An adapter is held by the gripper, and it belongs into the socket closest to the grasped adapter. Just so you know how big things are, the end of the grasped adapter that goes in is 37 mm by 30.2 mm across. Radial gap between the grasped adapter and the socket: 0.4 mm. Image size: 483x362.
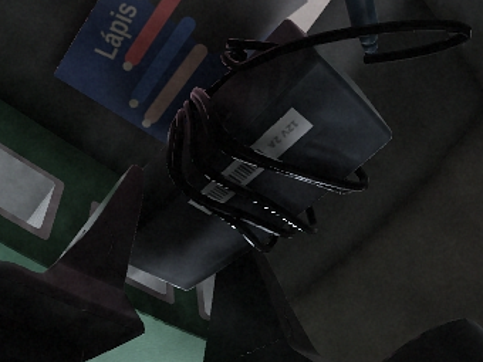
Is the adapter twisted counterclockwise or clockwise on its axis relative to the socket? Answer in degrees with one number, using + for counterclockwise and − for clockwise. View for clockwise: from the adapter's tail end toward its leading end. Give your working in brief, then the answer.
Across its leading end, its midline runs from (110,223) to (187,262)
Matched to the socket, that would run from (110,222) to (187,263)
So it's rolled about 1° counterclockwise
So: 1
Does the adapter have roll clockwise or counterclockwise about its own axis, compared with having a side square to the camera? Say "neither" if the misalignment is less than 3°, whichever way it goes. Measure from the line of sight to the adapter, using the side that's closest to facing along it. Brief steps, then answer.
Across its leading end, its midline runs from (110,223) to (187,262)
Square to the camera, that would run from (120,207) to (180,280)
So it's rolled about 34° counterclockwise
So: Counterclockwise
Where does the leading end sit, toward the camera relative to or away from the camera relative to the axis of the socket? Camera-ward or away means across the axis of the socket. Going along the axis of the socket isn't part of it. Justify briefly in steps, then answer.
Leading end at (150,244), socket at (131,251)
Gap along the axis ≈ 18.1 mm
Pushed straight in, it lands at (123,268)
Its miss has a component of 18.2 px toward the camera
Scale that way ≈ 1.43 px/mm
Offset = 18.2 / 1.43 = 12.7 mm
So: Toward
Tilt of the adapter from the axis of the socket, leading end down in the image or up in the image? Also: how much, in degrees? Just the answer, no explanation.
Up, 3°
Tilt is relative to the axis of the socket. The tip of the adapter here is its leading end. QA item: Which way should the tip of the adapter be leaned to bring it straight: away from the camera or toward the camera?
The tip should be leaned 7° toward the camera.
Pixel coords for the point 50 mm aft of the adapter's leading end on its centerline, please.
(244,164)
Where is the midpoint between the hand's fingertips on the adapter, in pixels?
(181,202)
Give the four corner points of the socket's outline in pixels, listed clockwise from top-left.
(99,208), (164,245), (166,295), (91,258)
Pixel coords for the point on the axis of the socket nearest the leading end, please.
(157,227)
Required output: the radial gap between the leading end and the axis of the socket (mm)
13.1 mm
